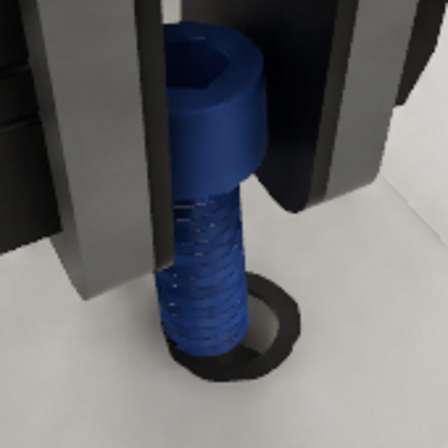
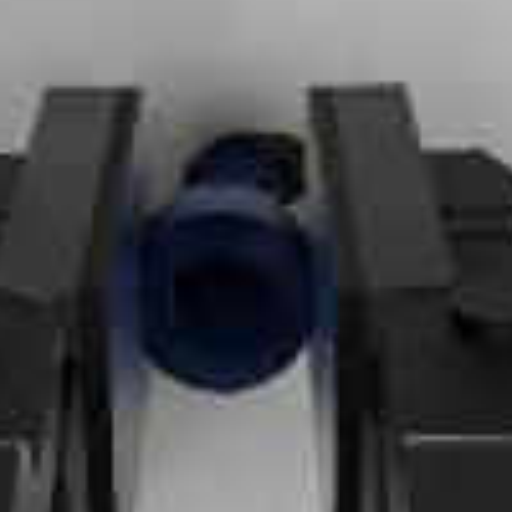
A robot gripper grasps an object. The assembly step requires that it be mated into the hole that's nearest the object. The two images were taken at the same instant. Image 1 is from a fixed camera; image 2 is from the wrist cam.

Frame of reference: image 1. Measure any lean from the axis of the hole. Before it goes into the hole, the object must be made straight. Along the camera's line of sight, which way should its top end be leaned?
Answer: Toward the camera
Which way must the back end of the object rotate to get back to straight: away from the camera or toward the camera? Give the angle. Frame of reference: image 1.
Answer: Toward the camera, 6°
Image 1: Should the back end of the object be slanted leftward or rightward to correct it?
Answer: It should be slanted rightward.
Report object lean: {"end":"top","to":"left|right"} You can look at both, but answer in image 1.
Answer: {"end":"top","to":"left"}
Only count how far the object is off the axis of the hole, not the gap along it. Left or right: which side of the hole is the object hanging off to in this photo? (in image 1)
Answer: left
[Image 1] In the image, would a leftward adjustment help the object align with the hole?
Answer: No
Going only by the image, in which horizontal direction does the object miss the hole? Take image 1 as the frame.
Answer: Leftward
